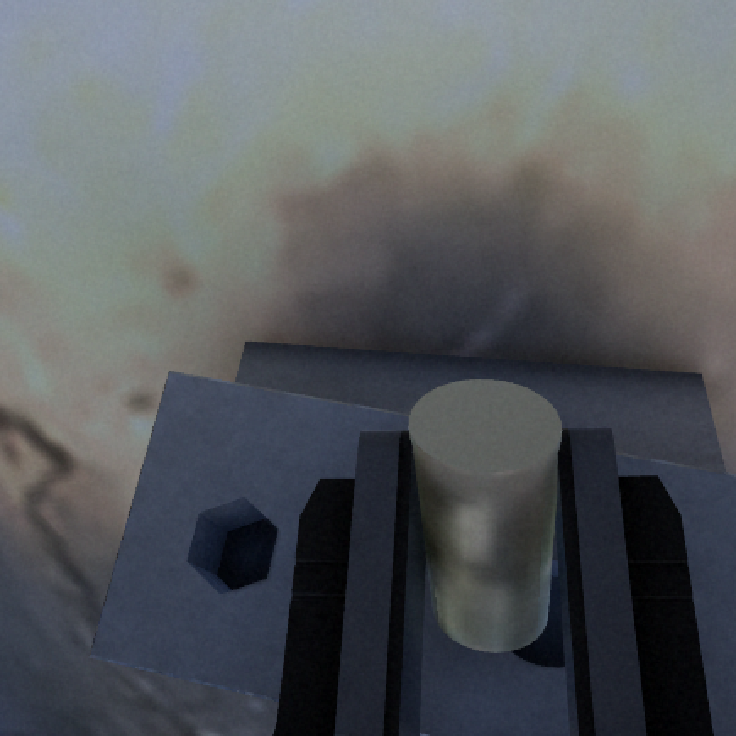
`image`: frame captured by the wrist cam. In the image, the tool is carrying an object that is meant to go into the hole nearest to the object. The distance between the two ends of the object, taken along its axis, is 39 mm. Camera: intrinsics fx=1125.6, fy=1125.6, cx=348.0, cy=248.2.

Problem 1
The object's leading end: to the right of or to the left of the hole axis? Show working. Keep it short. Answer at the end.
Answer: Leading end at (489, 610), hole at (550, 612)
Gap along the axis ≈ 36.2 mm
Pushed straight in, it lands at (491, 628)
Its miss has a component of 59.9 px left
Scale that way ≈ 5.95 px/mm
Offset = 59.9 / 5.95 = 10.1 mm
Answer: left
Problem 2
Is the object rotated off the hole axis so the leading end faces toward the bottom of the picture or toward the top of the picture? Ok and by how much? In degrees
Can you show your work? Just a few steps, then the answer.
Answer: Leading end at (489, 610)
30 mm back along its center line: (487, 472)
If it were straight, that would be at (487, 589)
The difference has a component of 120.6 px toward the top of the picture
At about 8.54 px/mm, that's 120.6 / 8.54 = 14.1 mm
Its rear end leans asin(14.1 / 30) = 28° that way, so its leading end points toward the bottom of the picture
Answer: 28° down
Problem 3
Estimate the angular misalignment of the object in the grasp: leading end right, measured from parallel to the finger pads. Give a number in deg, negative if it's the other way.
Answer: -2
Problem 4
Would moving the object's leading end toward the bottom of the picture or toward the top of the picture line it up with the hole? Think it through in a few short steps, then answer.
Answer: Leading end at (489, 610), hole at (550, 612)
Gap along the axis ≈ 36.2 mm
Pushed straight in, it lands at (491, 628)
Its miss has a component of 14.9 px toward the bottom of the picture
Scale that way ≈ 6.2 px/mm
Offset = 14.9 / 6.2 = 2.4 mm
Answer: up
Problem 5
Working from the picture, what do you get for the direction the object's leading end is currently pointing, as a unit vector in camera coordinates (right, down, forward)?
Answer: [0.09, 0.77, 0.63]
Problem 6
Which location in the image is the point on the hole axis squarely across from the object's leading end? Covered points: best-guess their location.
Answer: (561, 591)
